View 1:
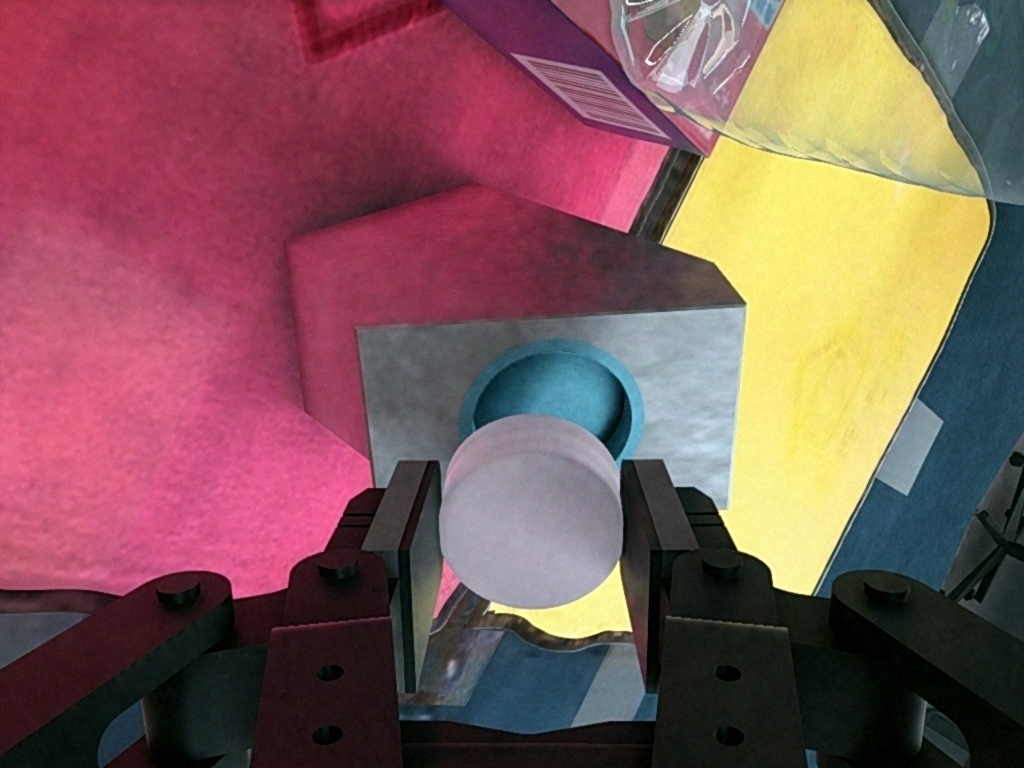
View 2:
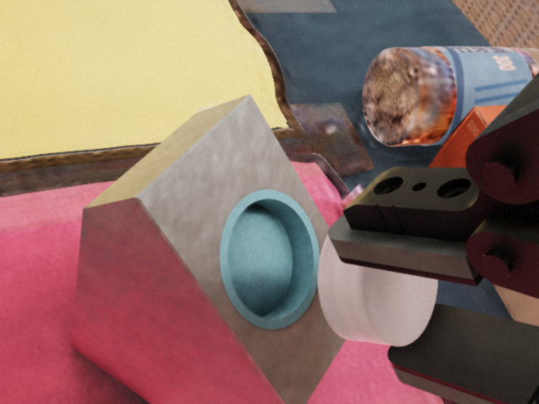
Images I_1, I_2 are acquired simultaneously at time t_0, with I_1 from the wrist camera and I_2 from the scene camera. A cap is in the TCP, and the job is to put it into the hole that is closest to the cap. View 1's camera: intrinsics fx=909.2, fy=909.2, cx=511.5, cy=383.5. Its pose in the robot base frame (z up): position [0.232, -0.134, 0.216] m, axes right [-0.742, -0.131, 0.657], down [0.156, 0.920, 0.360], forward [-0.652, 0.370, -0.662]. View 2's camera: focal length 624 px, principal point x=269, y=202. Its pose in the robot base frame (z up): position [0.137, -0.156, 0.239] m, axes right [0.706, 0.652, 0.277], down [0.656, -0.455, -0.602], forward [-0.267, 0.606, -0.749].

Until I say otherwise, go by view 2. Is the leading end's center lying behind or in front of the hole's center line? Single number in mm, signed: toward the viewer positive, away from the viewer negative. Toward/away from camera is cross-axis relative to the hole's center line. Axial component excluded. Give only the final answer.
-3
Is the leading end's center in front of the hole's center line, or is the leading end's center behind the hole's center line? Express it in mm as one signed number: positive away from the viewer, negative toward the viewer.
3
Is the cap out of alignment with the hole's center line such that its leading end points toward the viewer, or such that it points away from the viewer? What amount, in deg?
4° toward
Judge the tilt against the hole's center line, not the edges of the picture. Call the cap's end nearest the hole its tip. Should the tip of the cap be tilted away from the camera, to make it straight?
Yes
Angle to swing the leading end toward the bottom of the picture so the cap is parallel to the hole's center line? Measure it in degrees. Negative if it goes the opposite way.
5
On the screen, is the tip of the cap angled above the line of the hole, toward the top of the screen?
Yes
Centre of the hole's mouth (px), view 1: x=552, y=424
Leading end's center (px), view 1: x=532, y=490
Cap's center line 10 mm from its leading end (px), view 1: x=531, y=522
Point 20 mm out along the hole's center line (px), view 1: x=563, y=474
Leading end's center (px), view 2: x=356, y=275
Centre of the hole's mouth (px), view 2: x=273, y=258
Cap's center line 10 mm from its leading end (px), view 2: x=390, y=277
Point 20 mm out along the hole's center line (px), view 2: x=327, y=254
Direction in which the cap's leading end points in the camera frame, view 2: [-0.74, 0.02, 0.67]
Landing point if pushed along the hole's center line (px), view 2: x=282, y=278
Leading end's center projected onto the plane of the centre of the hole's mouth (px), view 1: x=522, y=421
